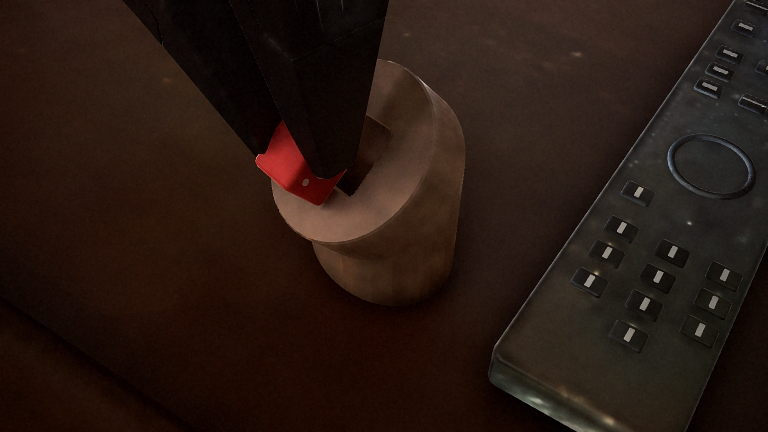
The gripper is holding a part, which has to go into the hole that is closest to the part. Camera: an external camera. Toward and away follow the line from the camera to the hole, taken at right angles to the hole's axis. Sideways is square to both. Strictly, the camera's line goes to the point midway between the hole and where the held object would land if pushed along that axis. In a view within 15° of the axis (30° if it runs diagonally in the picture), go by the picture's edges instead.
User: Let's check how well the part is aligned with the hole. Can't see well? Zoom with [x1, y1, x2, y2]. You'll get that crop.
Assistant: [220, 90, 440, 310]
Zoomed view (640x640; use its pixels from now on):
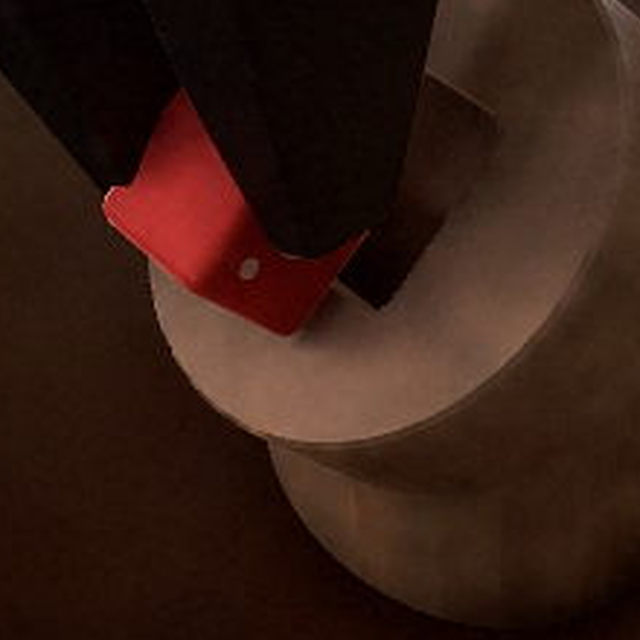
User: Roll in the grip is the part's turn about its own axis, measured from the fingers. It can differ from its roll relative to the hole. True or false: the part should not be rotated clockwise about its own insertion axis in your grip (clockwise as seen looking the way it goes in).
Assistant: True
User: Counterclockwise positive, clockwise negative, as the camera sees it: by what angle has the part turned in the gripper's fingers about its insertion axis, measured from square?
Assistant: -20°
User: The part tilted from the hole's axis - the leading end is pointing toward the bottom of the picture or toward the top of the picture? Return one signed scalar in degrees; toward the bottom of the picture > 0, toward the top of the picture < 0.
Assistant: 0
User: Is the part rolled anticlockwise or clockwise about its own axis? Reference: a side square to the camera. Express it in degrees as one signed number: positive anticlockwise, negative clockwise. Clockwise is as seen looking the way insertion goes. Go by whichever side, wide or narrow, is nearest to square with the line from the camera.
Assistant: -7
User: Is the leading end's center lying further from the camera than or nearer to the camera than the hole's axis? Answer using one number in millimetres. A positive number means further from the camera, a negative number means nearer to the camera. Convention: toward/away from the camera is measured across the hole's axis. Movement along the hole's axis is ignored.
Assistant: 2.7
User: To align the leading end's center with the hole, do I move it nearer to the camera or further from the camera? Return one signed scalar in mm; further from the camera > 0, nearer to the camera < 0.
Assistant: -2.7
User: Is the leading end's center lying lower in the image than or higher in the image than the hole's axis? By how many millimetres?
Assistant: Lower, 7.8 mm
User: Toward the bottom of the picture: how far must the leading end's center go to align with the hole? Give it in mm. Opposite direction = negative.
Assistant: -7.8
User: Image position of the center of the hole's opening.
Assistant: [370, 170]
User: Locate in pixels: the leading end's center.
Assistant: [294, 235]
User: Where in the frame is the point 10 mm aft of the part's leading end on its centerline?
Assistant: [220, 193]
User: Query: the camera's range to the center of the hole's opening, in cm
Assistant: 18.7 cm
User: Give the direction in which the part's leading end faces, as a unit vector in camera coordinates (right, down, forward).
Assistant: [0.52, 0.28, 0.81]
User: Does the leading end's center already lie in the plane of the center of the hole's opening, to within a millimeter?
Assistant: Yes
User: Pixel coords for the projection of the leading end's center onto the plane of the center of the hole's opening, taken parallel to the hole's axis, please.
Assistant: [299, 238]
